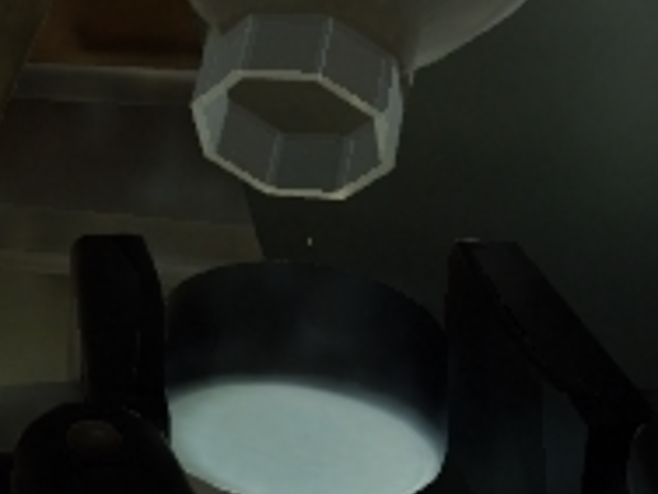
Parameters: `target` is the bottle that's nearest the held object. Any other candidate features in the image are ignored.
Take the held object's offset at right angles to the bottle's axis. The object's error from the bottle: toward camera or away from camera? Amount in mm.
Toward camera, 2 mm.
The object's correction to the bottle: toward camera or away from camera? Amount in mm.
Away from camera, 2 mm.
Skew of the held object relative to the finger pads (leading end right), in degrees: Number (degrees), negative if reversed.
12.0
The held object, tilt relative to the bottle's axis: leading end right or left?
left
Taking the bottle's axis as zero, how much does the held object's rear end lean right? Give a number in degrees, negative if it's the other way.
3.6
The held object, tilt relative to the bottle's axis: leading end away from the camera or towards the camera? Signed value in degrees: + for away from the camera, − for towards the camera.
-3.0
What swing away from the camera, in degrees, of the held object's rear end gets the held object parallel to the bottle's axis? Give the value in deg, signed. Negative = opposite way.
-3.0
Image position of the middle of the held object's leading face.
(301, 334)
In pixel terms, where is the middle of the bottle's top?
(291, 136)
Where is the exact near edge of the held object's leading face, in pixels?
(318, 260)
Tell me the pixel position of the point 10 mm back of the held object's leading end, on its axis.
(292, 423)
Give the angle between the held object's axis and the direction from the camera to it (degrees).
61.2°
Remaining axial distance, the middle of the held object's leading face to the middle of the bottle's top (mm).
28 mm
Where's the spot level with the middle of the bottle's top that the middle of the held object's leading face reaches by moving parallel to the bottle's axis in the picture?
(337, 132)
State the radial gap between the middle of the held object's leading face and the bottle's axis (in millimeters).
6 mm
